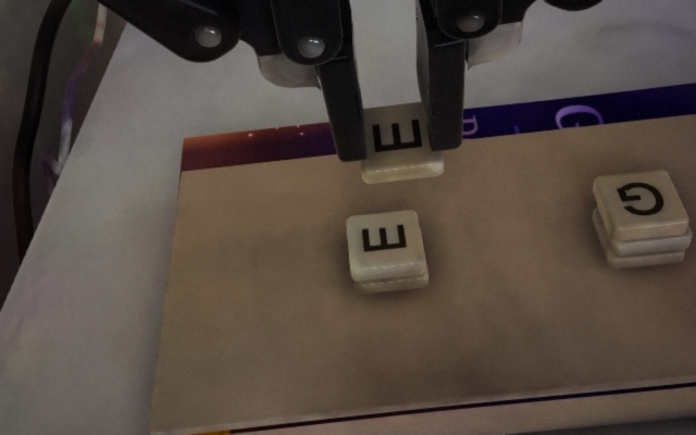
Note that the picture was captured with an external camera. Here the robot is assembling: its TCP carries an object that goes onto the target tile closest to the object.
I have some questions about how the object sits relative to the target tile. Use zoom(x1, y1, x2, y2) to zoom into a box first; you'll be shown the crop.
zoom(270, 90, 530, 350)
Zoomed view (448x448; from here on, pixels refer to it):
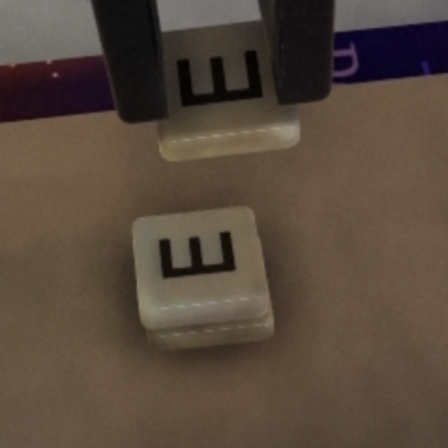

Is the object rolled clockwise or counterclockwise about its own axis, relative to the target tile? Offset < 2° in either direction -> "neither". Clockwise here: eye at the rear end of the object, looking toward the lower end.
neither

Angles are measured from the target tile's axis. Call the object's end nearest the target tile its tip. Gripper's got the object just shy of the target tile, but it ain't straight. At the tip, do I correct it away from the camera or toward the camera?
Toward

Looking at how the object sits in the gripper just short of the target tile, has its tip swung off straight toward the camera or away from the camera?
Its tip has swung 12.5° away from the camera.

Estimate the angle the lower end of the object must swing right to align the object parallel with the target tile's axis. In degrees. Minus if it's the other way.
-0.9

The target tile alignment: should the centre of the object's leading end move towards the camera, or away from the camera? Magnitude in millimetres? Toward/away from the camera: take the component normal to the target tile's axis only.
5 mm towards

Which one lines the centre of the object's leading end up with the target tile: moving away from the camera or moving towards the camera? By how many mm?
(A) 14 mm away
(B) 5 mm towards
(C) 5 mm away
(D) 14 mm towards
B

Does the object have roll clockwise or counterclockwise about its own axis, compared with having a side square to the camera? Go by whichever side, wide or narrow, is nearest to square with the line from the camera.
counterclockwise

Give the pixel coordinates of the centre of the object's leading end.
(223, 98)

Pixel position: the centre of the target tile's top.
(197, 254)

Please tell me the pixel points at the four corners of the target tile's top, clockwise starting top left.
(130, 215), (253, 201), (269, 296), (138, 311)

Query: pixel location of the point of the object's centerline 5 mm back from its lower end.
(222, 77)

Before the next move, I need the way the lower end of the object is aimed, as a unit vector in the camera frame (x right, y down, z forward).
[0.10, 0.50, 0.86]

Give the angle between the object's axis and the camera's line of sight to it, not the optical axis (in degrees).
35.0

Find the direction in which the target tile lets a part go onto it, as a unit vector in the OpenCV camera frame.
[0.09, 0.67, 0.73]

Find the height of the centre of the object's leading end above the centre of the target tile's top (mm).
27

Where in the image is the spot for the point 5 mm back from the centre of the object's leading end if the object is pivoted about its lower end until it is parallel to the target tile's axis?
(222, 71)
